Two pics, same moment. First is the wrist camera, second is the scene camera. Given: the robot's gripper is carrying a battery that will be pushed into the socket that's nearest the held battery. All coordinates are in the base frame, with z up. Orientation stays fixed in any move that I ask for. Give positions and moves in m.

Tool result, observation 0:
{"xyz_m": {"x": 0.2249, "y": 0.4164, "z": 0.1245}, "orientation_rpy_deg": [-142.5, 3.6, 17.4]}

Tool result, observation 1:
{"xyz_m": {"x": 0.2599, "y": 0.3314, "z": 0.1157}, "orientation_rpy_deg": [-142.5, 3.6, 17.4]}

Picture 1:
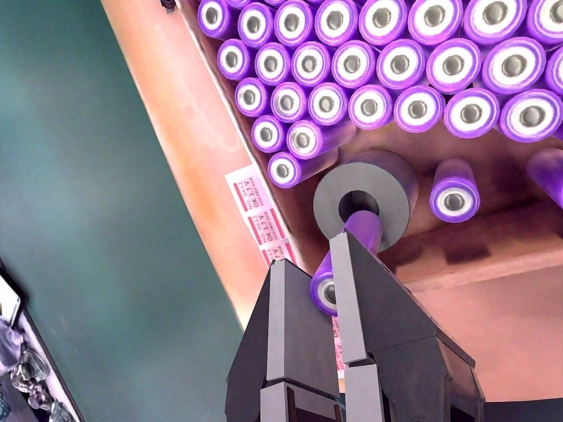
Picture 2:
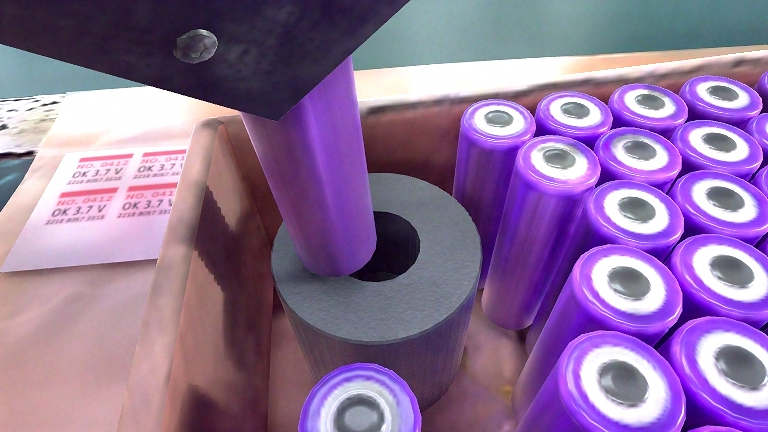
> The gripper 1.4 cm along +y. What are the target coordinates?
{"x": 0.2599, "y": 0.3454, "z": 0.1157}

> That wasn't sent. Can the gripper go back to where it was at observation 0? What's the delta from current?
{"x": -0.0350, "y": 0.0850, "z": 0.0088}

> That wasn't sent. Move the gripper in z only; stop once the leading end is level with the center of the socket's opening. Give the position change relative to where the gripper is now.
{"x": 0.0000, "y": 0.0000, "z": -0.0022}
